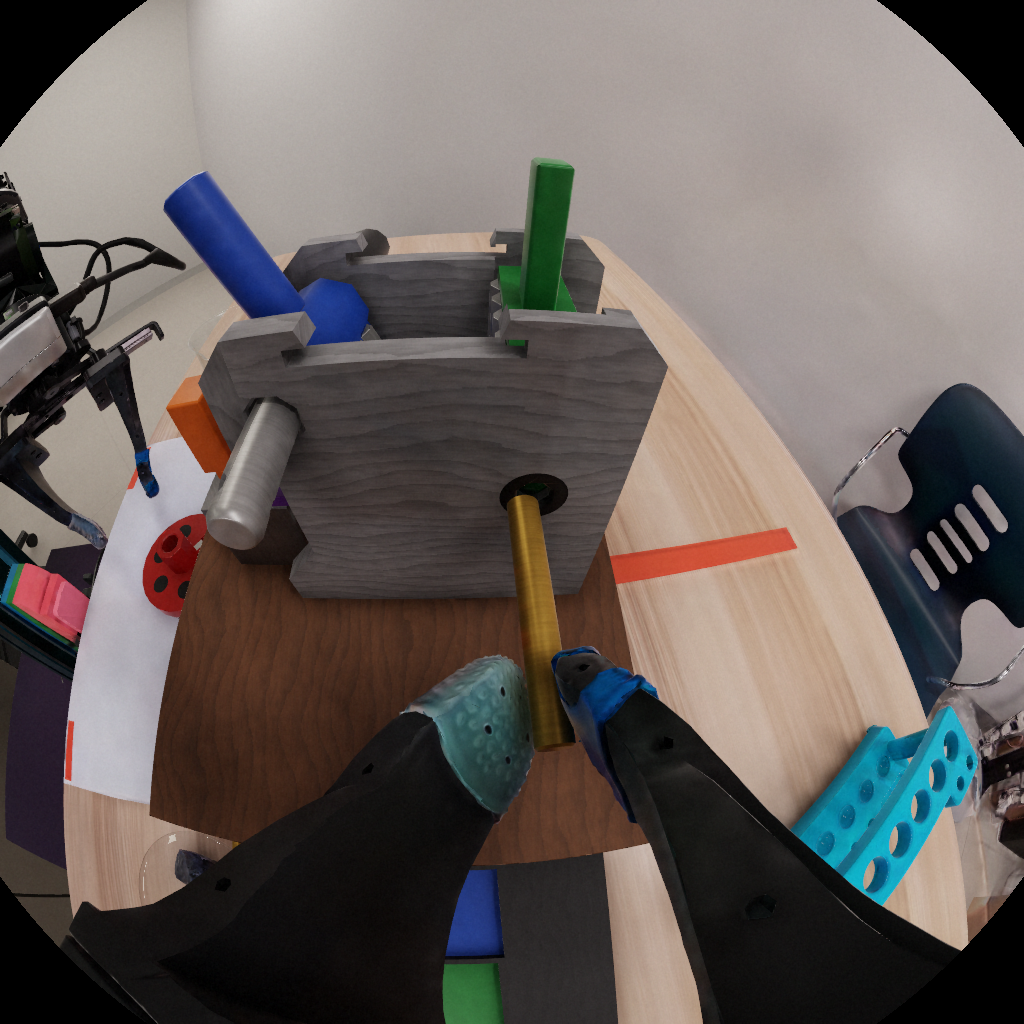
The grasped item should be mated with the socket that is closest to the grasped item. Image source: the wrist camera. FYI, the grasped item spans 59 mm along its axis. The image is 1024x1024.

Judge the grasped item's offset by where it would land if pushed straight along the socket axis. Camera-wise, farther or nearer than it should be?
Nearer
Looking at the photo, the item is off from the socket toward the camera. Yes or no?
Yes
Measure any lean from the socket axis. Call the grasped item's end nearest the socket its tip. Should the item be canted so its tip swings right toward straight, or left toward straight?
Right
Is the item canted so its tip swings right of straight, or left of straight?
Left
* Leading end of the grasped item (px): [522, 503]
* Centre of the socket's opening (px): [534, 496]
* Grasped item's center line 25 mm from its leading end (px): [534, 591]
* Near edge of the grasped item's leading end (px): [521, 493]
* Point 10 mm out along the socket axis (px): [537, 527]
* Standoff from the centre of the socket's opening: 3 mm
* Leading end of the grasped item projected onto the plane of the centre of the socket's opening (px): [521, 492]
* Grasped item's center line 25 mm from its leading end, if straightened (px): [529, 593]
